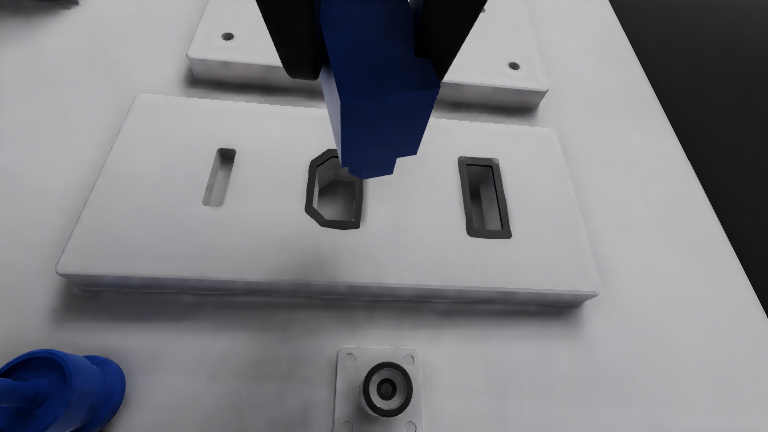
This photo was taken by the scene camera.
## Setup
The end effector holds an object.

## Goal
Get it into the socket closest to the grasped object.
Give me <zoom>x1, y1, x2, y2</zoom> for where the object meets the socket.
<zoom>170, 0, 500, 330</zoom>
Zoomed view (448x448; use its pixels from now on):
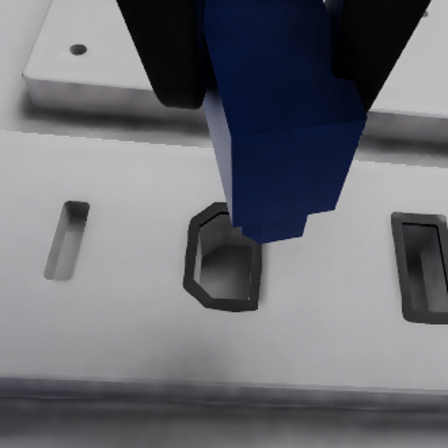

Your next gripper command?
Swing the object's upper end 8° farther from the camera, pivoting on its bottom. Move the object 5 mm left and 2 mm farther from the camera. Then slide it straight in.

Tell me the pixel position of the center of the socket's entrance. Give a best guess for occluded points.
[224, 253]

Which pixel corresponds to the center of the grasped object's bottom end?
[260, 190]

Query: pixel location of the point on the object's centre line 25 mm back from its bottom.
[272, 45]

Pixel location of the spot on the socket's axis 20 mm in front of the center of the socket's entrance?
[223, 176]

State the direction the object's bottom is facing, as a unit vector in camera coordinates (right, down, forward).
[-0.10, 0.36, 0.93]

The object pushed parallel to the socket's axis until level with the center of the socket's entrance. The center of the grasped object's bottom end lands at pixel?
[254, 264]
